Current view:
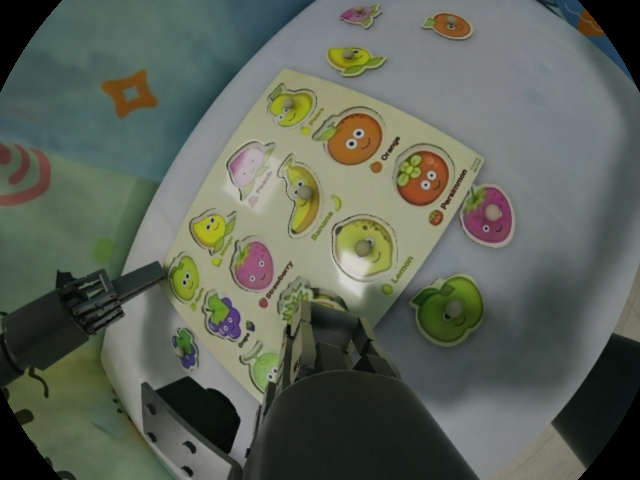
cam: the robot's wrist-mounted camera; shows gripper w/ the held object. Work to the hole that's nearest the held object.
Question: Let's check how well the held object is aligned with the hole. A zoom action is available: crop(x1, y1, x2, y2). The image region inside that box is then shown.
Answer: crop(250, 240, 390, 380)
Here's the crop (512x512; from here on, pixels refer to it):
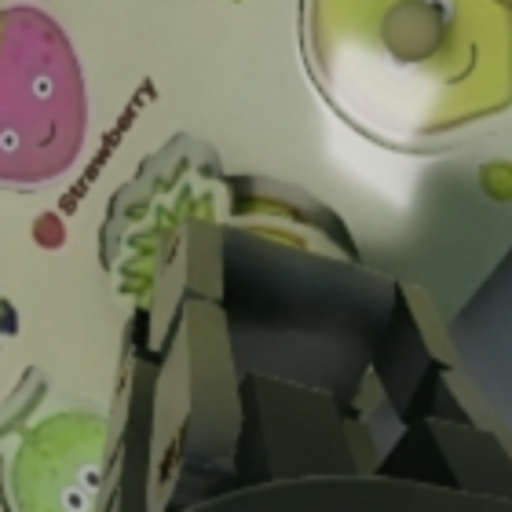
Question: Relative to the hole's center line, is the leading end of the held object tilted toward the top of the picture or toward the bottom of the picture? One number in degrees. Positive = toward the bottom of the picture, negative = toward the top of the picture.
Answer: 2
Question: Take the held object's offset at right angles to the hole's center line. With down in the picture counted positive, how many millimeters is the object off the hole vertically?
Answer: 7.1 mm
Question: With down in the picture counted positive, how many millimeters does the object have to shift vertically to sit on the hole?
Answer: -7.1 mm
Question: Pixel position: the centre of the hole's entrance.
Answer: [226, 268]
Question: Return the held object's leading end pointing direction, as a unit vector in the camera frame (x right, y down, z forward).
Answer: [0.40, 0.12, 0.91]
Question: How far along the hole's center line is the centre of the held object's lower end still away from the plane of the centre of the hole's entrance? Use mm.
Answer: 5.4 mm
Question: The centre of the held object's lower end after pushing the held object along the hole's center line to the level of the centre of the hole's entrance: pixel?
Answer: [249, 301]
